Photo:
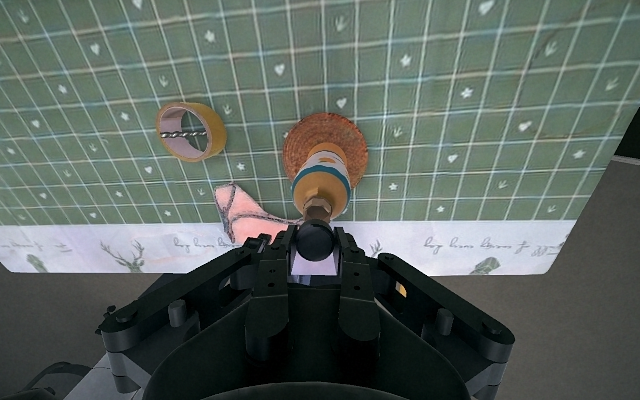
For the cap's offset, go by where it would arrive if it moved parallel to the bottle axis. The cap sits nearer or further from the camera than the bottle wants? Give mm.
Further, 12.6 mm.
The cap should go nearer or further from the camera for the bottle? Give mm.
Nearer, 12.6 mm.
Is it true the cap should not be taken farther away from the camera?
Yes
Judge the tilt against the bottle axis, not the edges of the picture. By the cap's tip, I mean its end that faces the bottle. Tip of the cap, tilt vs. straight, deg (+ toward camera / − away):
-14°
